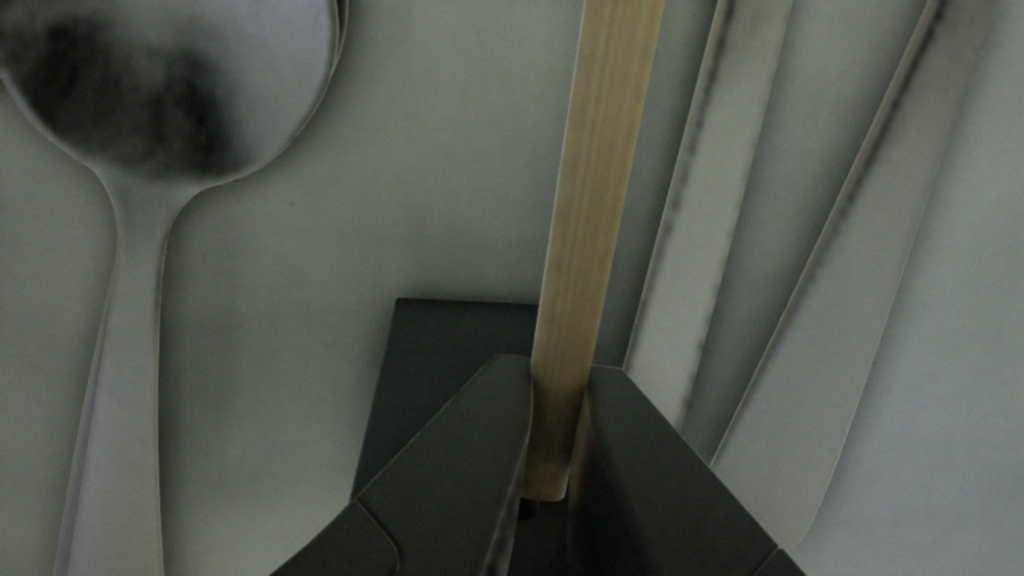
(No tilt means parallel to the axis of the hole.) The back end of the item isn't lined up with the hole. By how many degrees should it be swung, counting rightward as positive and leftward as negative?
-4°

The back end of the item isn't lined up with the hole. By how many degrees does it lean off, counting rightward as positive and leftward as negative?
+4°

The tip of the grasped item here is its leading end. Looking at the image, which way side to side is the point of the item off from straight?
Left

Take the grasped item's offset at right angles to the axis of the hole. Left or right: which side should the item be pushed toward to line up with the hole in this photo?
left

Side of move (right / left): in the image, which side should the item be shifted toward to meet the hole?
Left

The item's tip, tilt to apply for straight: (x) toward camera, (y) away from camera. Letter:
x
